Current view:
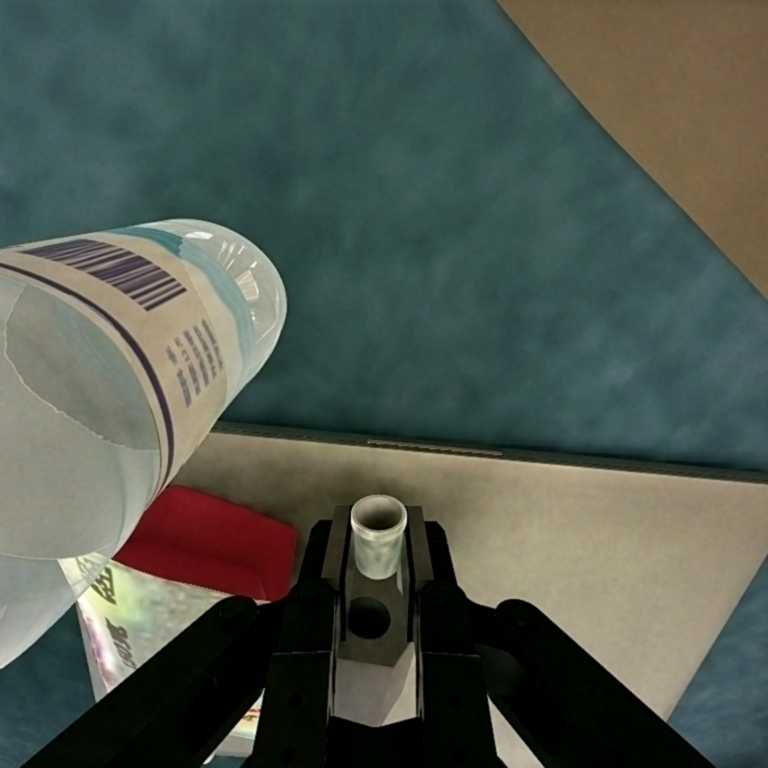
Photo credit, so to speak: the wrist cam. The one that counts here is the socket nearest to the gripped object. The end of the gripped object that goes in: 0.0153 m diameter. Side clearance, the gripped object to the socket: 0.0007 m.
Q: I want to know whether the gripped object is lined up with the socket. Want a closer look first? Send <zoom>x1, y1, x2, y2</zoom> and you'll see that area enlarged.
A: <zoom>260, 490, 470, 700</zoom>
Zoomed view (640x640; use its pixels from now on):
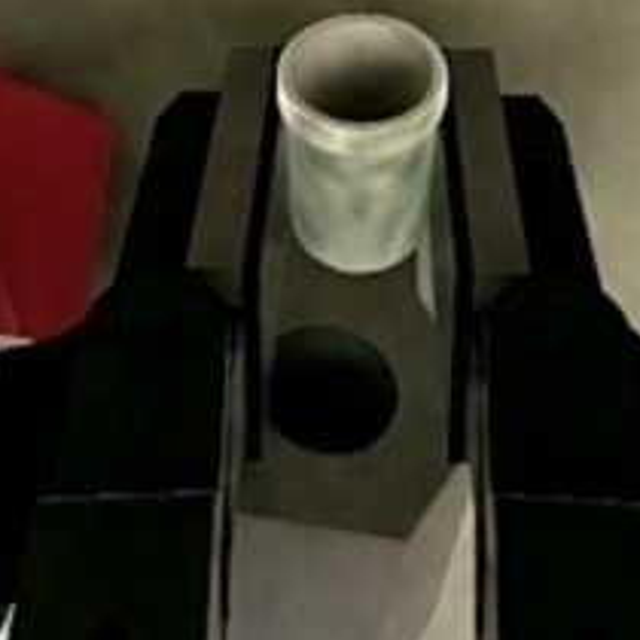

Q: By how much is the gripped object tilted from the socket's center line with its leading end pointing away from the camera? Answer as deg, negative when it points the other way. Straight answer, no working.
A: 4

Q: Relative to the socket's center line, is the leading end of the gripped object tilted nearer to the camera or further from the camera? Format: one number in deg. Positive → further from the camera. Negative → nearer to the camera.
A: 4

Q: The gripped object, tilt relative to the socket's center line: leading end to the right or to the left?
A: Right

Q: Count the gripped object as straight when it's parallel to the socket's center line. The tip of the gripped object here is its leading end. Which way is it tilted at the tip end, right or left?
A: right

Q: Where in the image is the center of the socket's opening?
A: (326, 386)

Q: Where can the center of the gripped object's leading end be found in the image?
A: (359, 223)

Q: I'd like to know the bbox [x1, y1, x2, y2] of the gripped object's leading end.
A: [292, 171, 426, 280]

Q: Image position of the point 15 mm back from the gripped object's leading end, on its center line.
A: (361, 120)

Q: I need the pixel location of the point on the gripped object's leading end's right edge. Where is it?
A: (426, 233)

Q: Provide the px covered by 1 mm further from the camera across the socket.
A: 7.5

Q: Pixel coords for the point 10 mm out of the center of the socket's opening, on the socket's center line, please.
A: (340, 324)

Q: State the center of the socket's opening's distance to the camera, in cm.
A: 17.8 cm

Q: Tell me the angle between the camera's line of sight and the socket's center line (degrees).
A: 39

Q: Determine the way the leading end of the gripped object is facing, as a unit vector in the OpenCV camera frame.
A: [-0.02, 0.89, 0.45]

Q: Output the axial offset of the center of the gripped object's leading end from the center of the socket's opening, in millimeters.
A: 25

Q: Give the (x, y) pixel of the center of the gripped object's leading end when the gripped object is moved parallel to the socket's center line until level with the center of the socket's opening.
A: (323, 385)

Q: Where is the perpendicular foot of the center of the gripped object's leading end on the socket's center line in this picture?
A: (363, 224)
